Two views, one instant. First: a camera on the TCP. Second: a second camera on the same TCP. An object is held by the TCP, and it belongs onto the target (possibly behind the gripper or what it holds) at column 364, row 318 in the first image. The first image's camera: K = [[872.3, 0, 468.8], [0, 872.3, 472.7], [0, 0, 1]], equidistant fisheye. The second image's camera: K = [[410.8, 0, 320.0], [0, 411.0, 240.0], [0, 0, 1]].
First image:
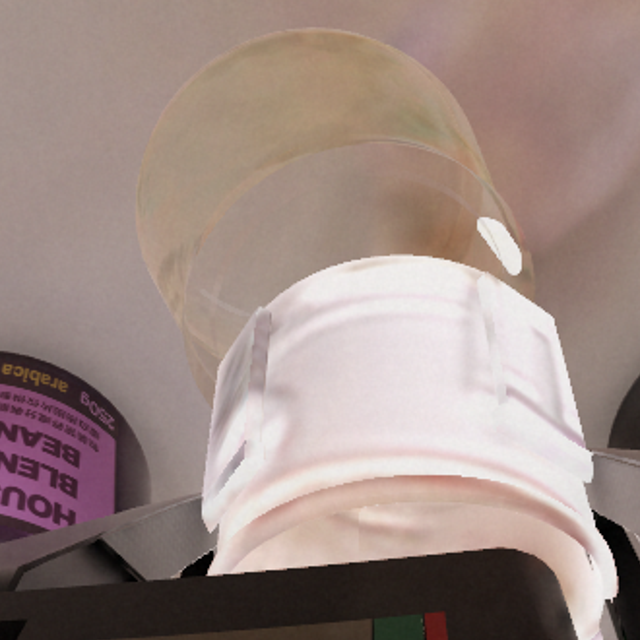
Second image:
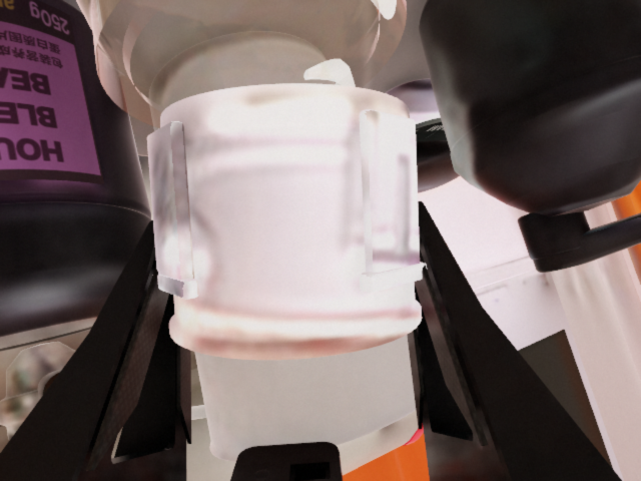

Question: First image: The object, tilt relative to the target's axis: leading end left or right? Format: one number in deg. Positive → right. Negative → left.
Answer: 15
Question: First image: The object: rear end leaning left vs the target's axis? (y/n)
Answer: yes
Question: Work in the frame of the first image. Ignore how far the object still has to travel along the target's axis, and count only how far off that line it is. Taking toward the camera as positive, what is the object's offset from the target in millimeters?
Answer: -10.5 mm
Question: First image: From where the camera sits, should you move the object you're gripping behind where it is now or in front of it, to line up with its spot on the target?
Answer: In front
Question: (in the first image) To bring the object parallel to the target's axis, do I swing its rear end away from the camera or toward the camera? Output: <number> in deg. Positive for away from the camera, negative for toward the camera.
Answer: -8
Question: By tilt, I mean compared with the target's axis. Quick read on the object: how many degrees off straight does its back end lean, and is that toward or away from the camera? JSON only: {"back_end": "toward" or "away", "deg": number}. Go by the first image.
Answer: {"back_end": "away", "deg": 8}
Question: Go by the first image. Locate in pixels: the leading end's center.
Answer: (396, 383)
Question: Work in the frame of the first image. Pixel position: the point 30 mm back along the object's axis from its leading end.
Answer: (403, 506)
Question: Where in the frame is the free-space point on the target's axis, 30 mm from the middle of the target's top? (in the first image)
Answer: (401, 397)
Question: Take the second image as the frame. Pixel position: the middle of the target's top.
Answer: (261, 67)
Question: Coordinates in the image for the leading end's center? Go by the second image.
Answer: (287, 120)
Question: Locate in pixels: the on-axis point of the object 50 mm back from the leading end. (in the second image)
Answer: (296, 306)
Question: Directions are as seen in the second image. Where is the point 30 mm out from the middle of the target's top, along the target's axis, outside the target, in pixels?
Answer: (293, 183)
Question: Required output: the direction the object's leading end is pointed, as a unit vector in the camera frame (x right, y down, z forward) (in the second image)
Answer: [-0.05, -1.00, -0.07]
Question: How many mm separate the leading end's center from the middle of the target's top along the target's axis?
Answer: 10.1 mm
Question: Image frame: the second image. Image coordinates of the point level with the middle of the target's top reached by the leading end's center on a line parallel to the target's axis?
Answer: (277, 85)
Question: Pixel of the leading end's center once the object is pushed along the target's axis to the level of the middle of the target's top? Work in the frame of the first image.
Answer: (384, 358)
